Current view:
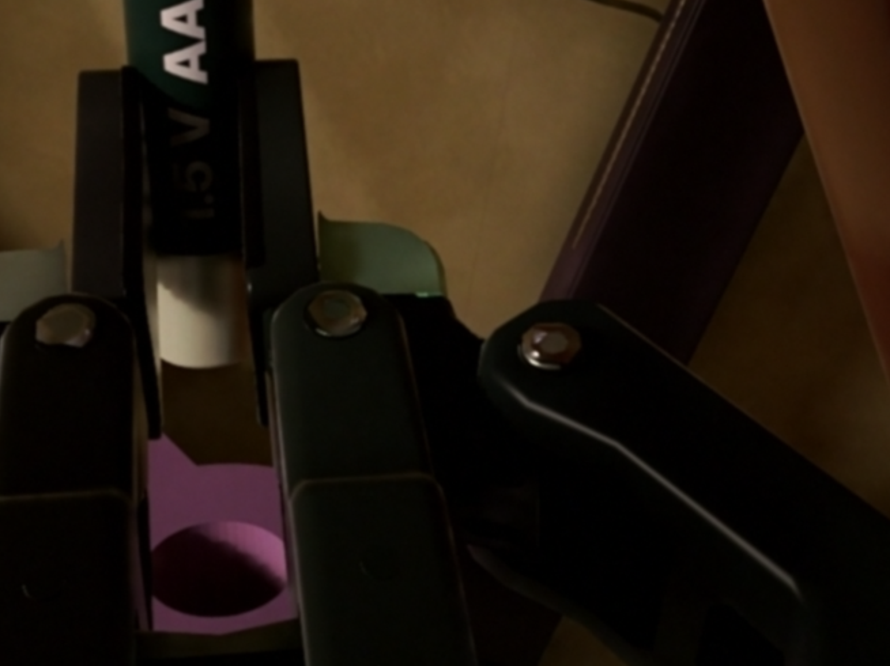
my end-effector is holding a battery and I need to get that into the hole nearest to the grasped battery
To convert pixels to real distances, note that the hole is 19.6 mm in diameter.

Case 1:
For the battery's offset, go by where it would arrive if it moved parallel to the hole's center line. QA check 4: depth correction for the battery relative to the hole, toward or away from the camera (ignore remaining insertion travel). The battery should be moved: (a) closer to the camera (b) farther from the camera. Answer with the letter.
b
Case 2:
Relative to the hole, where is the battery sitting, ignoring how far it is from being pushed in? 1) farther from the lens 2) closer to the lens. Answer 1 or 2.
2
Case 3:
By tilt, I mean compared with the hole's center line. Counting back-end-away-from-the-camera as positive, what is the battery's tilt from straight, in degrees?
2 degrees
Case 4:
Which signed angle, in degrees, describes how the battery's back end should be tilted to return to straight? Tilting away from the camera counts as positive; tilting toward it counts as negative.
-2°
